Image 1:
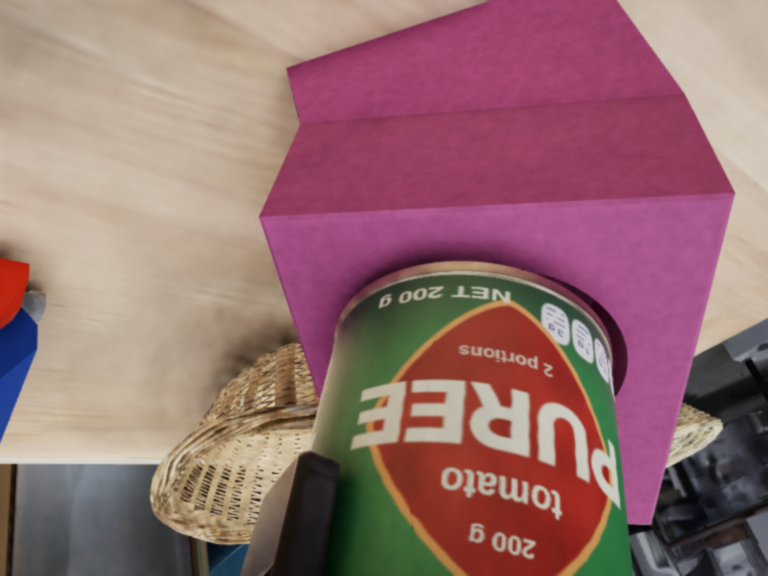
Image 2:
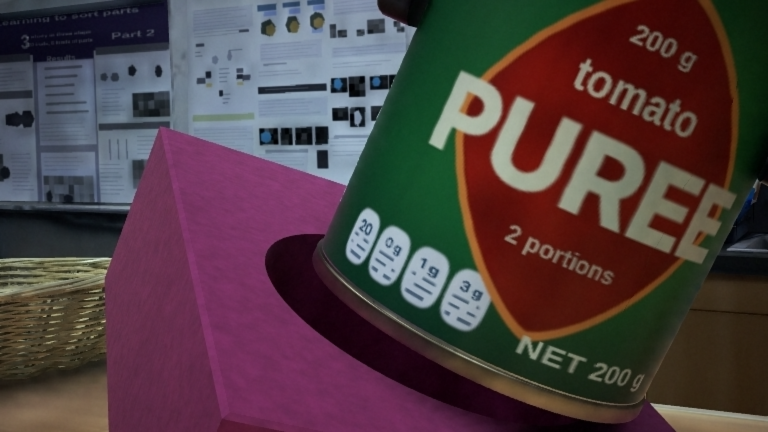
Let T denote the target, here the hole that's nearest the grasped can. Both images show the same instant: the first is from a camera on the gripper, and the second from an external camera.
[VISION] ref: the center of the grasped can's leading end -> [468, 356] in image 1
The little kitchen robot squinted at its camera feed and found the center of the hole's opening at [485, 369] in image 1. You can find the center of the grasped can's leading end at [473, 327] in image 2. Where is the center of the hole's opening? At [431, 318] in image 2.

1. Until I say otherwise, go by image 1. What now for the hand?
Tilt the grasped can's back end 2 degrees right and 5 degrees closer to the camera, pivoting on its leading end. Move the grasped can 4 mm right and 9 mm farther from the camera. Then guide it straight in.
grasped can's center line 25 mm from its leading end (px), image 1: [461, 448]
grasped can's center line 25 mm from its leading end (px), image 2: [531, 207]
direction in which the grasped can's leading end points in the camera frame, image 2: [-0.40, 0.90, 0.17]
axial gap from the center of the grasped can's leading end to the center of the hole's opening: 4 mm
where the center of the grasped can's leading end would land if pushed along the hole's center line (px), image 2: [464, 347]
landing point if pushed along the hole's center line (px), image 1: [469, 343]
